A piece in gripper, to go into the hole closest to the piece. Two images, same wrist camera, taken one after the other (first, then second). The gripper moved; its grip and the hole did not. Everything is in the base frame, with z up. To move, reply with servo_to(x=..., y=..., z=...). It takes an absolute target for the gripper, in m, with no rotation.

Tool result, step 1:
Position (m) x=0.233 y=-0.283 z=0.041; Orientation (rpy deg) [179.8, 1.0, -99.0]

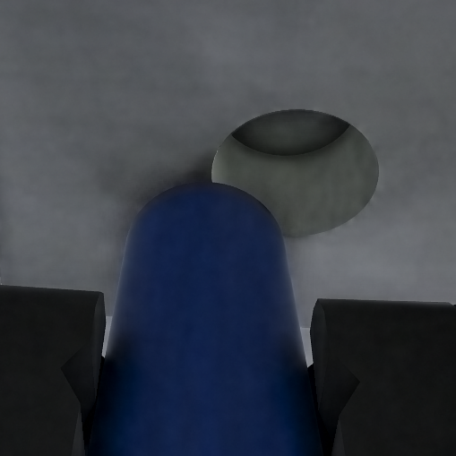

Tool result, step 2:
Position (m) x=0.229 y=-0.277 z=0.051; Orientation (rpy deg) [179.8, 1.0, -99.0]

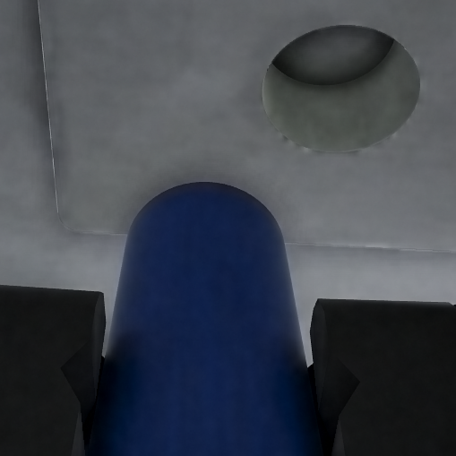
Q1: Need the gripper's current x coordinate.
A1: 0.229

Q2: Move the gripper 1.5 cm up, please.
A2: servo_to(x=0.229, y=-0.277, z=0.066)

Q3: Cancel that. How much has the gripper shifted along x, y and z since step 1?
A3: x=-0.004 y=0.006 z=0.010
